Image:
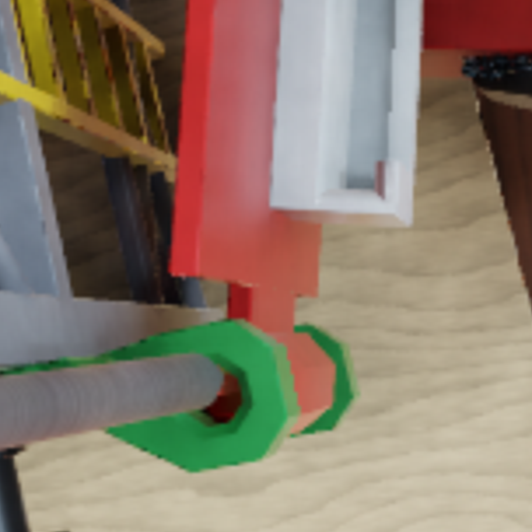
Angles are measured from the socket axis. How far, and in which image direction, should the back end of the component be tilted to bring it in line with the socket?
10° to the right
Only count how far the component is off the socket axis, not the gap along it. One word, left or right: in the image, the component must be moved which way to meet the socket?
left
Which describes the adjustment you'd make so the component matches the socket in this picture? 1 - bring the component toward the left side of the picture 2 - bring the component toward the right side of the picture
1
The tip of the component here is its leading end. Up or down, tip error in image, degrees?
Up 2°
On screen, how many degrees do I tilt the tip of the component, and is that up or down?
2°, down
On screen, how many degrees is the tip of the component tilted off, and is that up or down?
2°, up
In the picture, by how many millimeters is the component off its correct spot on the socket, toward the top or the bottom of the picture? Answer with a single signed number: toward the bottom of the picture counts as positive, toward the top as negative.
-2 mm
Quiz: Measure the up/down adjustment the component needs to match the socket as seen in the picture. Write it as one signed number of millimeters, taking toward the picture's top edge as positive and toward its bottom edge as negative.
-2 mm
